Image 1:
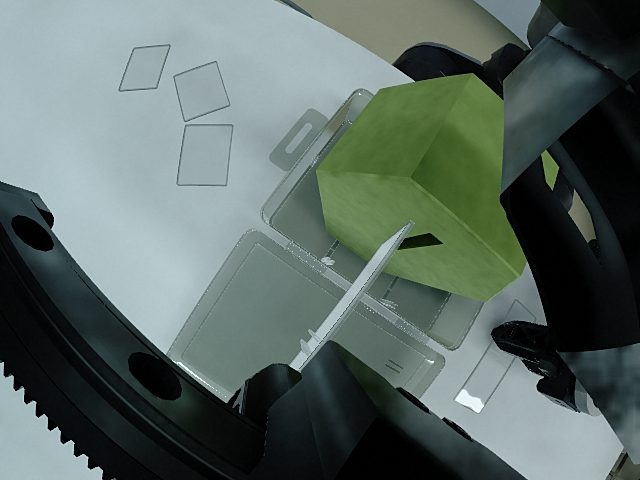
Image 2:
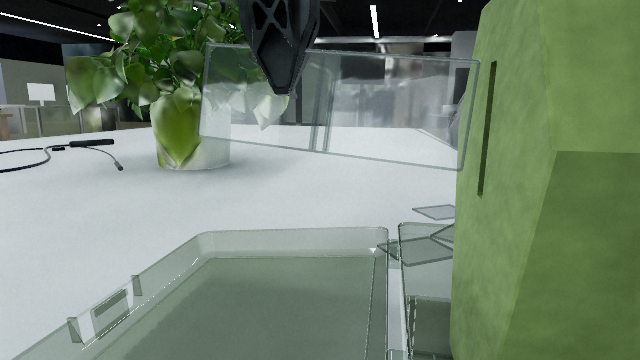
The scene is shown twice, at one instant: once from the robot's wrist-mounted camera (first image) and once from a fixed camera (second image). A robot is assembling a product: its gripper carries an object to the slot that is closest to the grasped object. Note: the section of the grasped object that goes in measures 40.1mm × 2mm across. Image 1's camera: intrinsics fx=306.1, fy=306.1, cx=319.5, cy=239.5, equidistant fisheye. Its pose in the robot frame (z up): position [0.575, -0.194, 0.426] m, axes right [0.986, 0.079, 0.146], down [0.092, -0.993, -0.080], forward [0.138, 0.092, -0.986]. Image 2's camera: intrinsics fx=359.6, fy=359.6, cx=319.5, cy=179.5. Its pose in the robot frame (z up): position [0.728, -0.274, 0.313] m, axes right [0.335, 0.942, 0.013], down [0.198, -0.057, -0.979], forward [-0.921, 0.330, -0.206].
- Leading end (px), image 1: [395, 235]
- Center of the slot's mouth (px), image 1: [411, 242]
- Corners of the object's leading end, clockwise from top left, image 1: [380, 244], [410, 219], [415, 223], [383, 247]
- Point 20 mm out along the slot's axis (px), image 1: [387, 281]
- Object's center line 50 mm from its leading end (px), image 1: [321, 335]
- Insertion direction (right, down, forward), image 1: [0.57, -0.81, 0.15]
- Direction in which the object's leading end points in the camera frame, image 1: [0.61, -0.76, 0.23]
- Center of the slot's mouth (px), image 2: [486, 131]
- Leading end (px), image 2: [471, 117]
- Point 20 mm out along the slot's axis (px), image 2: [424, 130]
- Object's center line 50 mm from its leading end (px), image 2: [336, 103]
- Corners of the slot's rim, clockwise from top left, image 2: [491, 62], [497, 60], [482, 199], [477, 194]
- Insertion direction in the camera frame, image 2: [0.98, 0.05, -0.18]
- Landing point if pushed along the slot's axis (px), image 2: [481, 117]
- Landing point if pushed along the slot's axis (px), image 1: [399, 229]
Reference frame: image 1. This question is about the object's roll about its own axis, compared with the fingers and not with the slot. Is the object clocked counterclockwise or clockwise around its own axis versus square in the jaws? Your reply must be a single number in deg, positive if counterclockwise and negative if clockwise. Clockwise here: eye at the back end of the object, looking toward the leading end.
+8
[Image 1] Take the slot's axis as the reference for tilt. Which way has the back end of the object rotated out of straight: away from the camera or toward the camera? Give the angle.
Toward the camera, 6°
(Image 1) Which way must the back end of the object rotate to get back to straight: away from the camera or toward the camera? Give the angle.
Away from the camera, 6°
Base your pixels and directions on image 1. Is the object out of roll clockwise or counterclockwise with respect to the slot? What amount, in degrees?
Counterclockwise, 8°
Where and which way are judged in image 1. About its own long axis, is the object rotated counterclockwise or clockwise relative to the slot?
Counterclockwise
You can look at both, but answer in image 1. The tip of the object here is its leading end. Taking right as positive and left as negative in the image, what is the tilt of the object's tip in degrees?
3°
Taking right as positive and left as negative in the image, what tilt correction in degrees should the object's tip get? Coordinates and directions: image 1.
-3°
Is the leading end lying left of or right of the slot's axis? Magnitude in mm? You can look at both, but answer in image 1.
Left, 7.5 mm
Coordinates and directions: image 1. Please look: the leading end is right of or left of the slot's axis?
Left
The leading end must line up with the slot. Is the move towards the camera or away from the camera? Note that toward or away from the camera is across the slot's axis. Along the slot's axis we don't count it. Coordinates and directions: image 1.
Away
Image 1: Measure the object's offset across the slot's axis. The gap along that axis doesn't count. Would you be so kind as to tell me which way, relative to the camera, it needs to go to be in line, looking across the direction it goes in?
Away from the camera
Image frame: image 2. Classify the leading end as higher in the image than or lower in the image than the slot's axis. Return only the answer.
Higher
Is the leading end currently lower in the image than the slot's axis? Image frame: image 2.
No
